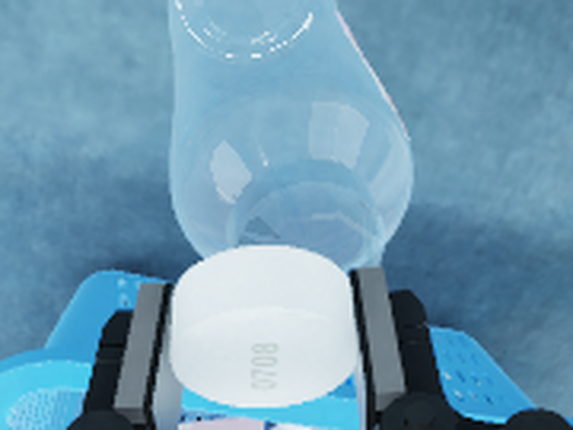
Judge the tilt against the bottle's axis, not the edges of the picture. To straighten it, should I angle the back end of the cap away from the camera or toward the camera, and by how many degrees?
Toward the camera, 15 degrees

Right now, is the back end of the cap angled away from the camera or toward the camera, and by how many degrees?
Away from the camera, 15 degrees

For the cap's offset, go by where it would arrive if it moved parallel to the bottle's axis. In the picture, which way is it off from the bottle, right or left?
left

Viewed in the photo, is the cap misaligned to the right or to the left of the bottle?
Left

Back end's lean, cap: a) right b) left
b

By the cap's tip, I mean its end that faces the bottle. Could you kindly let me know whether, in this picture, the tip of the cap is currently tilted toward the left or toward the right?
The tip is tilted toward the right.
